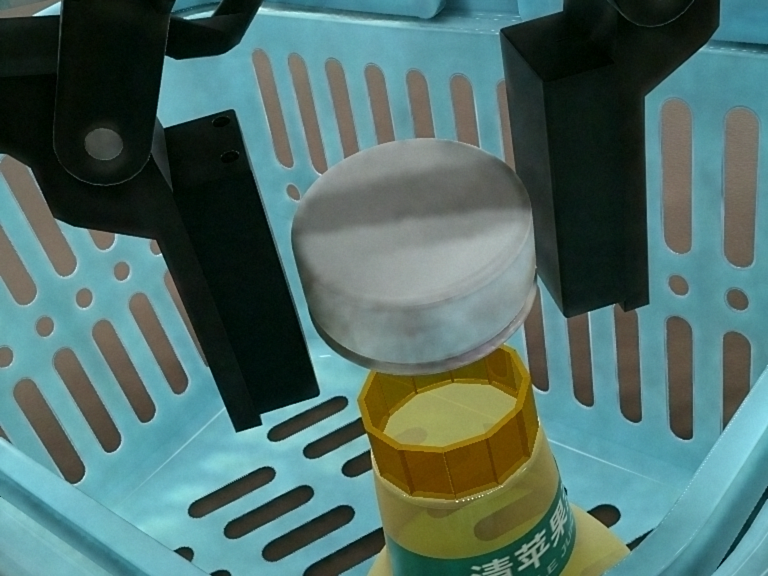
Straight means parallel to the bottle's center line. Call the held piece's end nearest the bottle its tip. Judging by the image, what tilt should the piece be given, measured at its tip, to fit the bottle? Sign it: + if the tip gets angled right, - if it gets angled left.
3°
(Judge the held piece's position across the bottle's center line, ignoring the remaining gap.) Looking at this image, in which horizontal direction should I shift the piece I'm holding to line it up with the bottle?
To the left.
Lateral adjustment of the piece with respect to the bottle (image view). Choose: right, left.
Left
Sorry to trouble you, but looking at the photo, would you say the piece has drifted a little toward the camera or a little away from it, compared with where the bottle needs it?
toward
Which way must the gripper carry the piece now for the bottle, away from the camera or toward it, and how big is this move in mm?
Away from the camera, 4.2 mm.
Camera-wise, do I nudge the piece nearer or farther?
farther
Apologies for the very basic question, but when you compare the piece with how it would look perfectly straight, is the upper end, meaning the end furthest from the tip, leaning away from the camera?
No
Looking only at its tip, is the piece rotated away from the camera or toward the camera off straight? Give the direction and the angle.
Away from the camera, 12°
